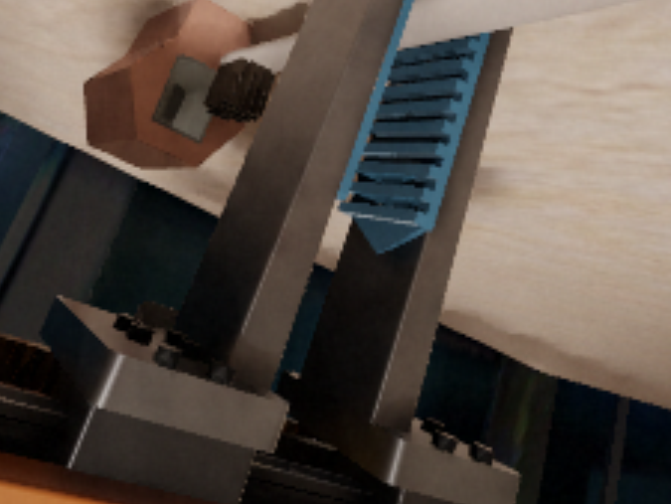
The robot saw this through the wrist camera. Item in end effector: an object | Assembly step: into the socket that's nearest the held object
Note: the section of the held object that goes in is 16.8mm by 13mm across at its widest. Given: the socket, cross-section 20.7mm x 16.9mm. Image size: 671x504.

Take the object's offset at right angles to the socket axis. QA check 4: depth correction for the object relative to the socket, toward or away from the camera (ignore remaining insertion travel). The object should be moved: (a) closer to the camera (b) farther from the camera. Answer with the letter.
a
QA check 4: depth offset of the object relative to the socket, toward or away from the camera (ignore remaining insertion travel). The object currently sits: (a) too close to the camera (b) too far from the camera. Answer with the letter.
b
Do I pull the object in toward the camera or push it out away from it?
Pull it in toward the camera, 1.5 mm.
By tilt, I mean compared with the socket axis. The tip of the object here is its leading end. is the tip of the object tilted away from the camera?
yes
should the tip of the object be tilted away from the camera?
no
